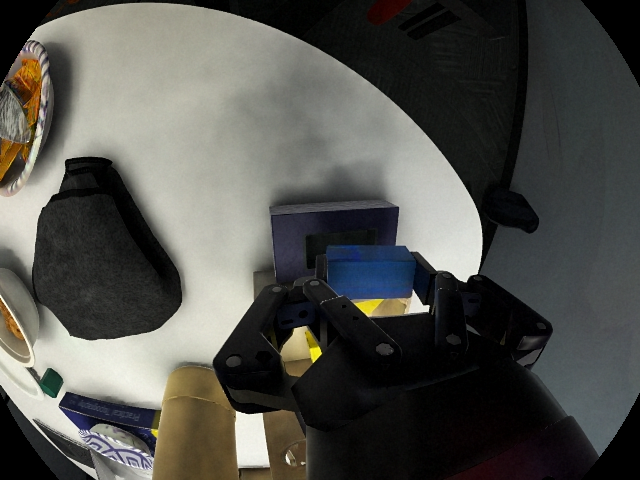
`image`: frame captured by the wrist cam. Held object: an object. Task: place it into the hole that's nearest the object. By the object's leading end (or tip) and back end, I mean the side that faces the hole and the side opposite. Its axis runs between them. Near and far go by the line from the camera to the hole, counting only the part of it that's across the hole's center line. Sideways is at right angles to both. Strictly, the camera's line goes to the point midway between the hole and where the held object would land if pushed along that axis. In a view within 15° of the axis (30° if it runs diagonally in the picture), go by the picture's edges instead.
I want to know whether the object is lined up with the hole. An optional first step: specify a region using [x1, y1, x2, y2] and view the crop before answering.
[260, 190, 410, 340]
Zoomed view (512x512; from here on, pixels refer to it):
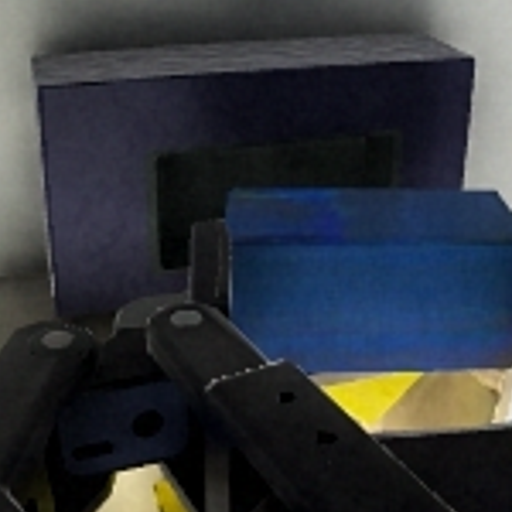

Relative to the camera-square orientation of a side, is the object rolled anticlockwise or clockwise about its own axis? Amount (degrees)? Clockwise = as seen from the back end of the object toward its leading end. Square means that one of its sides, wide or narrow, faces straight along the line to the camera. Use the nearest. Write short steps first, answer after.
Across its leading end, its midline runs from [228, 249] to [493, 248]
Square to the camera, that would run from [234, 284] to [492, 212]
So it's rolled about 17° clockwise
=> 17° clockwise

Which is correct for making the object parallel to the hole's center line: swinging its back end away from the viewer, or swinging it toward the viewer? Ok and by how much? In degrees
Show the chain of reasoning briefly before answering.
Leading end at [363, 249]
20 mm back along its center line: [375, 292]
If it were straight, that would be at [403, 293]
The difference has a component of 16.1 px toward the viewer
At about 3.8 px/mm, that's 16.1 / 3.8 = 4.2 mm
Its back end leans asin(4.2 / 20) = 12° that way, so its leading end points away from the viewer
=> 12° away

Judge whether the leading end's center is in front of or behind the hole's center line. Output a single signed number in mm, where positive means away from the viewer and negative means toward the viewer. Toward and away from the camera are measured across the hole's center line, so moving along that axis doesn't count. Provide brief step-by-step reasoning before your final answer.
Leading end at [363, 249], hole at [279, 201]
Gap along the axis ≈ 26.5 mm
Pushed straight in, it lands at [320, 202]
Its miss has a component of 27.3 px away from the viewer
Scale that way ≈ 3.48 px/mm
Offset = 27.3 / 3.48 = 7.8 mm
=> 7.8
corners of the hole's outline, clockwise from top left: [155, 155], [395, 133], [386, 241], [158, 270]
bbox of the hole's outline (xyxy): [155, 133, 395, 270]
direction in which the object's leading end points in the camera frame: [0.06, -0.34, 0.94]
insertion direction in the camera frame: [-0.24, -0.36, 0.90]
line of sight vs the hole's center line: 30°
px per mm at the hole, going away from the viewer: 3.6
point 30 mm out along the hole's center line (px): [324, 257]
